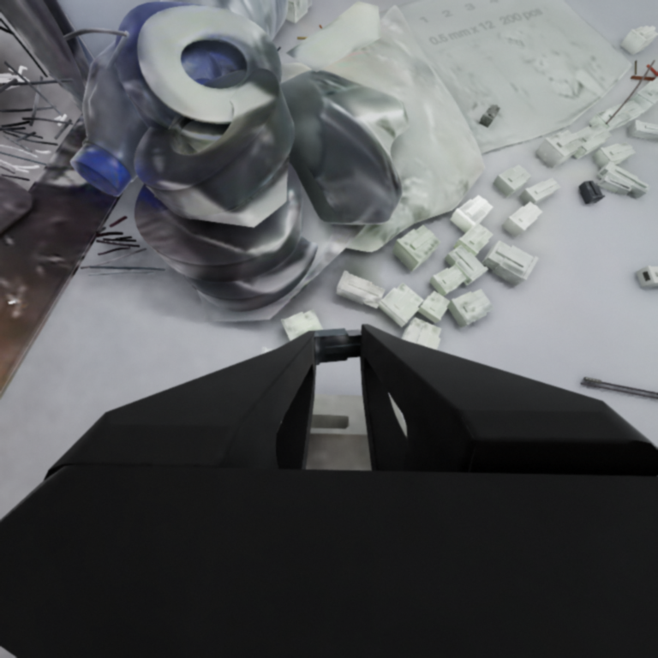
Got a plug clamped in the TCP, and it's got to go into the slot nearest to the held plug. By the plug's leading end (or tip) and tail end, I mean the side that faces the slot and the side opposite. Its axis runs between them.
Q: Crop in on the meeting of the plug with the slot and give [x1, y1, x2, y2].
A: [260, 300, 410, 450]
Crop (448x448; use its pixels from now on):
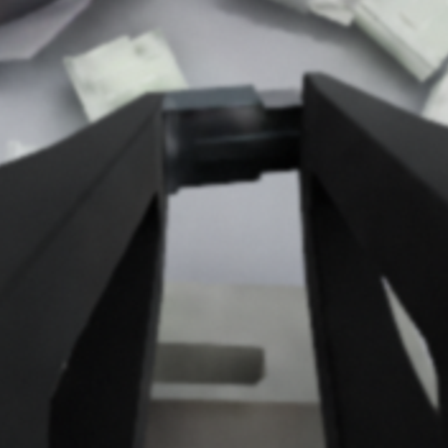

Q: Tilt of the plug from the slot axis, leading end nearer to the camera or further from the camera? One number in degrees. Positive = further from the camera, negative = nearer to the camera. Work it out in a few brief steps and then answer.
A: Leading end at (231,176)
10 mm back along its center line: (233,109)
If it were straight, that would be at (234,104)
The difference has a component of 4.0 px nearer to the camera
At about 2.07 px/mm, that's 4.0 / 2.07 = 1.9 mm
Its tail end leans asin(1.9 / 10) = 11° that way, so its leading end points further from the camera
So: +11

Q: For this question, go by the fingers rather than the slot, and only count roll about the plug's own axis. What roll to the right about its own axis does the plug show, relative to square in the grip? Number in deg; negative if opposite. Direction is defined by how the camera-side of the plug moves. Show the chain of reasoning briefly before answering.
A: Across its leading end, its midline runs from (160,182) to (300,169)
Square in the fingers, that would run from (160,174) to (303,177)
So it's rolled about 12° to the right
So: +12

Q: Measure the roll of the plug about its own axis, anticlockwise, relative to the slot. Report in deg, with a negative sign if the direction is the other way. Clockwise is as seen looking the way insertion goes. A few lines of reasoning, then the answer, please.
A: Across its leading end, its midline runs from (160,182) to (300,169)
Matched to the slot, that would run from (160,175) to (303,176)
So it's rolled about 11° anticlockwise
So: +11

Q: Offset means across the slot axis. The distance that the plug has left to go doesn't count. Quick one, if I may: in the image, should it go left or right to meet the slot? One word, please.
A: left

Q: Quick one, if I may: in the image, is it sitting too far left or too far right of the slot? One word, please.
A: right

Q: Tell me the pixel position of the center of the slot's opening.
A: (187,362)

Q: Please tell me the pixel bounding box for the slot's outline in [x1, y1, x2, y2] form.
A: [105, 341, 268, 385]

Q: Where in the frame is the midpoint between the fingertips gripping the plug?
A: (233,124)

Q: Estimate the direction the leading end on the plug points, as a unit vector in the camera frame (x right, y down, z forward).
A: [-0.01, 0.90, 0.43]

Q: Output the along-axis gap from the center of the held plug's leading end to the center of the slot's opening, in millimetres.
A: 28.5

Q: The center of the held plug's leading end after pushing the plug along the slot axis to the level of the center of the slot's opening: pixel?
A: (224,363)
